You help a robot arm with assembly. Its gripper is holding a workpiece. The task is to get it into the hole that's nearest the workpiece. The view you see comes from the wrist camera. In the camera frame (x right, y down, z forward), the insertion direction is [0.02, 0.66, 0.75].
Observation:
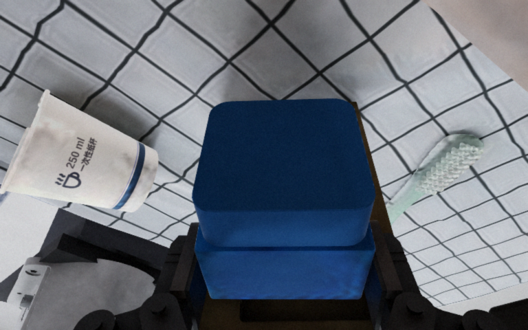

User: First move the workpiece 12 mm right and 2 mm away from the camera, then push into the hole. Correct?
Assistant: Not yet. Swing the workpiece's tail end 2° right and 3° toward the camera, pivoting on its leading end. Then make that move, and guide it straight in.
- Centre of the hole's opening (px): [307, 252]
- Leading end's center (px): [283, 235]
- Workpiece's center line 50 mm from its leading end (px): [282, 160]
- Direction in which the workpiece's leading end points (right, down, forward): [0.05, 0.71, 0.70]
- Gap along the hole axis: 18 mm
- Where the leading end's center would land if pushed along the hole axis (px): [283, 253]
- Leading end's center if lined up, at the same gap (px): [310, 234]
